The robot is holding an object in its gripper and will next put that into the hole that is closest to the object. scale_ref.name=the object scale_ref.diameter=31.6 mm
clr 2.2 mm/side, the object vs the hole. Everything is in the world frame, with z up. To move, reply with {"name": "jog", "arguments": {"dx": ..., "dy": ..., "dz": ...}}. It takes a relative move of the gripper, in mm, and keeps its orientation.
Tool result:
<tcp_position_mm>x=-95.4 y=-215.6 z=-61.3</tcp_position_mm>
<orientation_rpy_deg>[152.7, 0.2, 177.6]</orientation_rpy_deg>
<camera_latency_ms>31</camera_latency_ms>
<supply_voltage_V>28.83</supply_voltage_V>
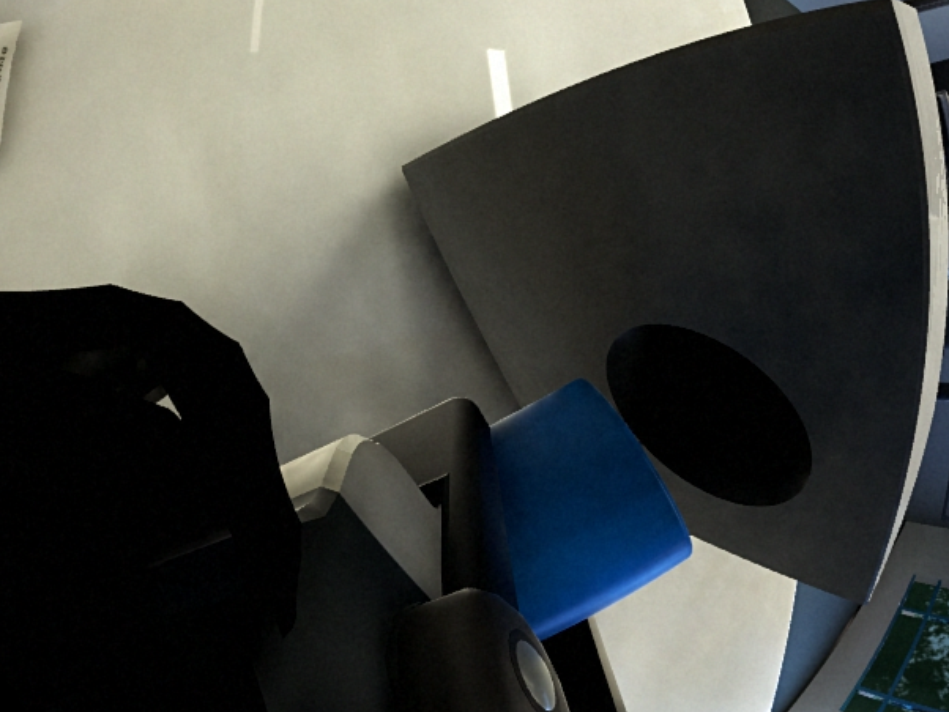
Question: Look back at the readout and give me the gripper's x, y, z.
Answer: x=-95.4 y=-215.6 z=-61.3
